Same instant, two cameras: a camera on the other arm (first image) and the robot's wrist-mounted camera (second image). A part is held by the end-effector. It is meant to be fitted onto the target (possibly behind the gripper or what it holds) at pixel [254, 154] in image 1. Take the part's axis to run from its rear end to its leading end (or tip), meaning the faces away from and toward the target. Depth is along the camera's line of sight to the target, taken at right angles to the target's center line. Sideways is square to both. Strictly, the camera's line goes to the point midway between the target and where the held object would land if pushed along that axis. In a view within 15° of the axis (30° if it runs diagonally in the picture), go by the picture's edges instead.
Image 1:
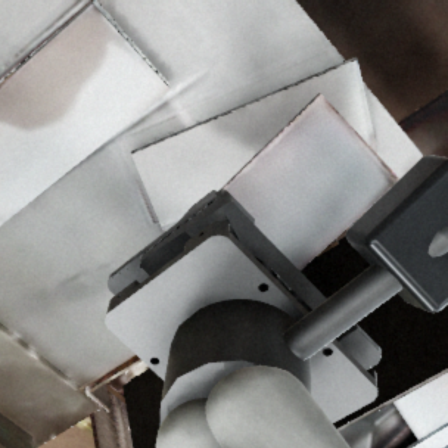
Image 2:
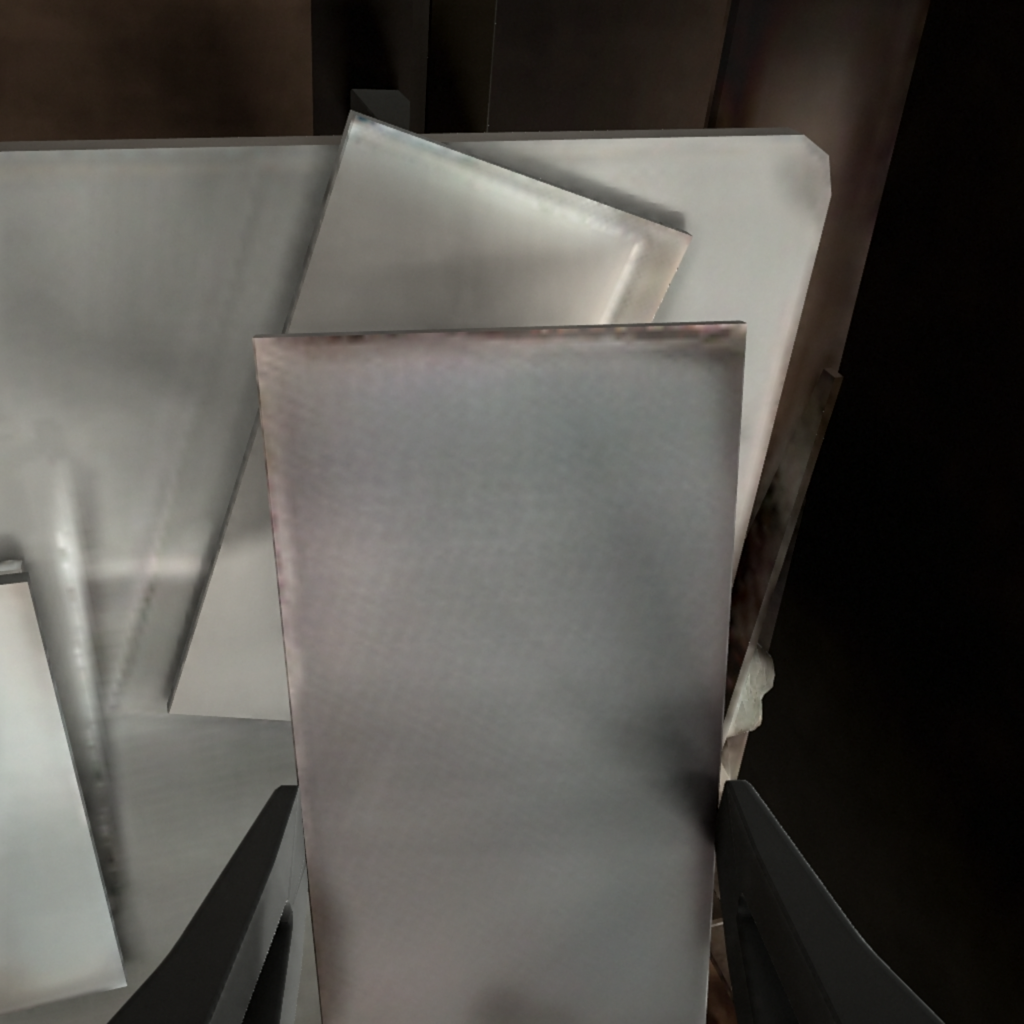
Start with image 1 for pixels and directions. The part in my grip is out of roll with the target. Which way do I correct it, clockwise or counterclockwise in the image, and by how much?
Clockwise, by 21°.

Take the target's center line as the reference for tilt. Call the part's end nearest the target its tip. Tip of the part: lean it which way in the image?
Right

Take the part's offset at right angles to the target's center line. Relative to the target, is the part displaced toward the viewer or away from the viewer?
Away from the viewer

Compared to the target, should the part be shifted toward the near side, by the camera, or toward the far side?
Toward the near side, 3.3 mm.

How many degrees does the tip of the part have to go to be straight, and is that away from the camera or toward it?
18°, toward the camera

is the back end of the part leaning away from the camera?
no

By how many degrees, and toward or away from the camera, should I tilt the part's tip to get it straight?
18 degrees, toward the camera.

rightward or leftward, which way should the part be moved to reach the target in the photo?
rightward

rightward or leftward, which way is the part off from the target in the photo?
leftward
